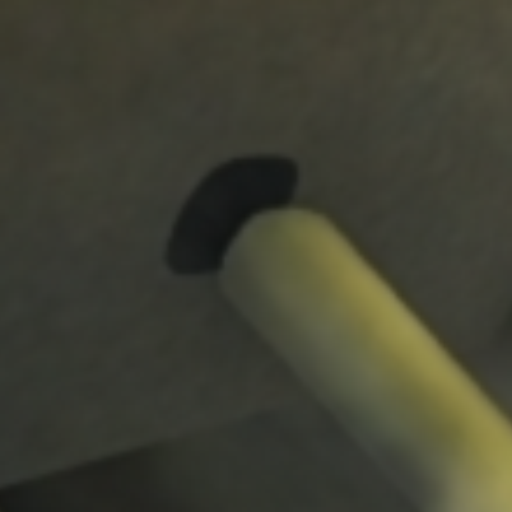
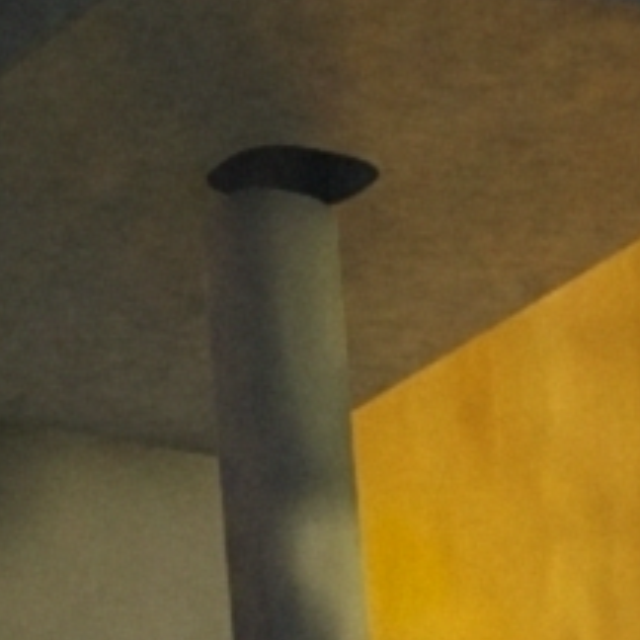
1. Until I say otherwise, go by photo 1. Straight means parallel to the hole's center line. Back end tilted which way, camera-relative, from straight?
Toward the camera.
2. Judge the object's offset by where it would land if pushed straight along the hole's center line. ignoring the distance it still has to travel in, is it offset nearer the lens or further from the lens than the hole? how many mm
further from the lens, 2 mm
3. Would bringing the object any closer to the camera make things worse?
No
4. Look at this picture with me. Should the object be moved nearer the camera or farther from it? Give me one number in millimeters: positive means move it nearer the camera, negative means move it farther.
+2 mm
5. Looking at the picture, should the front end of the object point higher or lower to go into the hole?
lower
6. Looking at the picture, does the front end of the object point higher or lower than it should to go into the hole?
higher
